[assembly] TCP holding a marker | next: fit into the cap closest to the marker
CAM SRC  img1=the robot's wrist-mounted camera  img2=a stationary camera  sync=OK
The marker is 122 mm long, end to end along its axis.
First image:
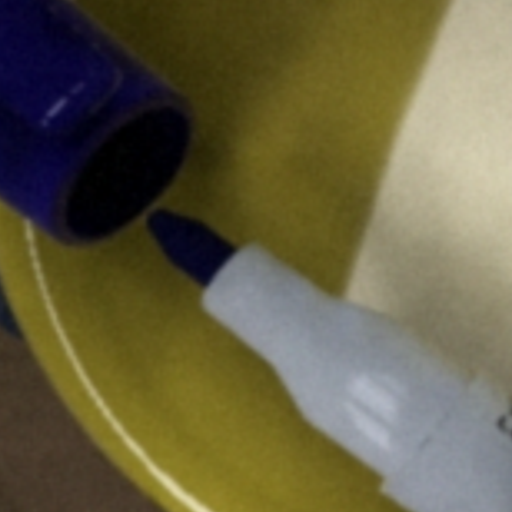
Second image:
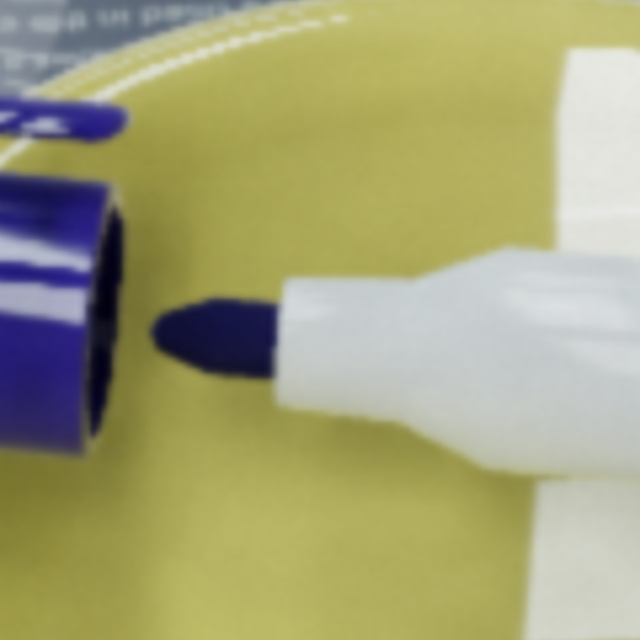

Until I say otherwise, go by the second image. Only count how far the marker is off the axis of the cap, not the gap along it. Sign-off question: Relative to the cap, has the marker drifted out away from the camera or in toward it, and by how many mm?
In toward the camera, 2 mm
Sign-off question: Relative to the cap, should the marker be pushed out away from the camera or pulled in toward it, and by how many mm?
Out away from the camera, 2 mm
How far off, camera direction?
2 mm too close to the camera.
